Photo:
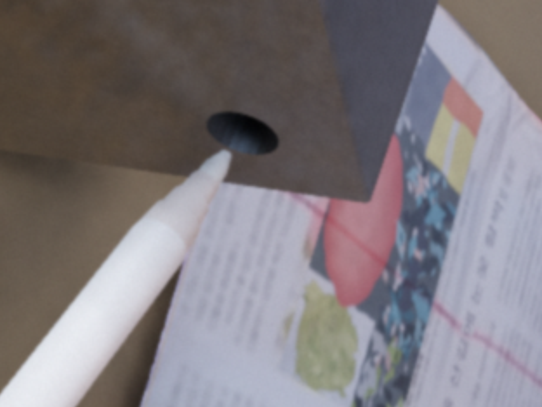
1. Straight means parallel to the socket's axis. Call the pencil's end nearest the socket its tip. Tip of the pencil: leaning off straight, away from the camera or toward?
Away

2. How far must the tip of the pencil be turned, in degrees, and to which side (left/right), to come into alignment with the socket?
13 degrees, left

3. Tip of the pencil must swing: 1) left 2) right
1

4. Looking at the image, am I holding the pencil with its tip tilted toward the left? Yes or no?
No

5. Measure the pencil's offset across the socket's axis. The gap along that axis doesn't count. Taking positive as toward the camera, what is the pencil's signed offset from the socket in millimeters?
-2.8 mm

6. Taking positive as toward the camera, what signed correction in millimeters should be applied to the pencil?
+2.8 mm

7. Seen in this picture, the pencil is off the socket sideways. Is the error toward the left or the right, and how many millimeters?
Toward the left, 0.9 mm
